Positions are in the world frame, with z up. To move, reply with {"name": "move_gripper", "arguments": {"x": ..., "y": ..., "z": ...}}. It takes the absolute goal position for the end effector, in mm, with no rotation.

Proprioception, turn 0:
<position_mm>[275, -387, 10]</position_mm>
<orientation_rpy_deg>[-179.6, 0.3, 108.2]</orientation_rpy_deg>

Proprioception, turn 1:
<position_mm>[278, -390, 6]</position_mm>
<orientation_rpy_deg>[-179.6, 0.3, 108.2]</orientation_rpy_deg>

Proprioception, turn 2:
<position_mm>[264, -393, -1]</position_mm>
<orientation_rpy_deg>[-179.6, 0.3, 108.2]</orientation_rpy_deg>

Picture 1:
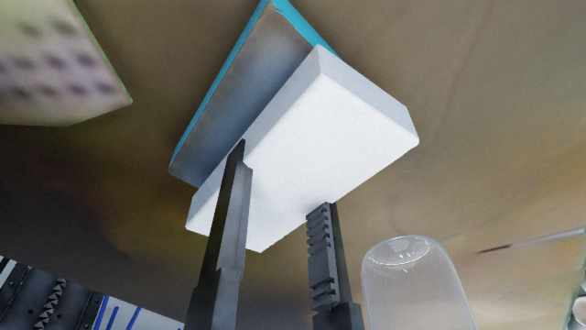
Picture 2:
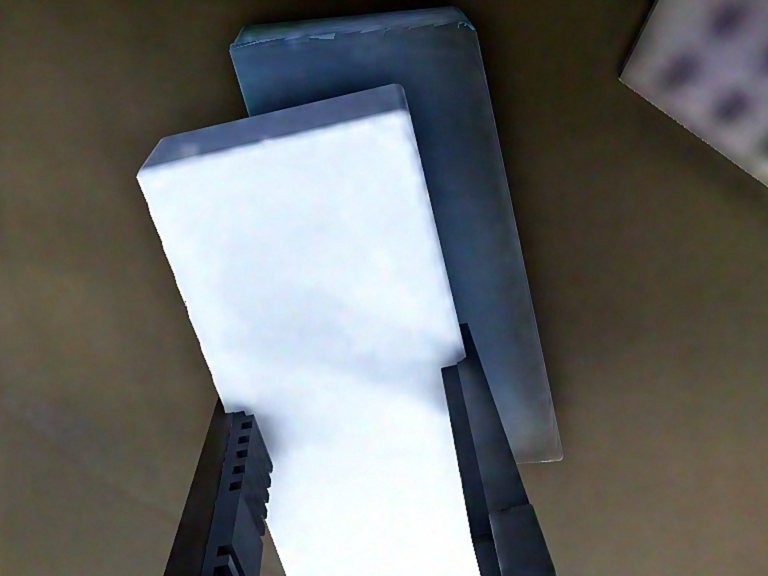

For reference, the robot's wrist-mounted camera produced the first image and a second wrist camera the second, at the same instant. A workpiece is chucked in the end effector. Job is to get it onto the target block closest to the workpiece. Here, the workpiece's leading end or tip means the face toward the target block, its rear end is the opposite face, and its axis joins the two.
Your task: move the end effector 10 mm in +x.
{"name": "move_gripper", "arguments": {"x": 274, "y": -393, "z": -1}}
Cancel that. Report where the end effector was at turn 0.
[275, -387, 10]
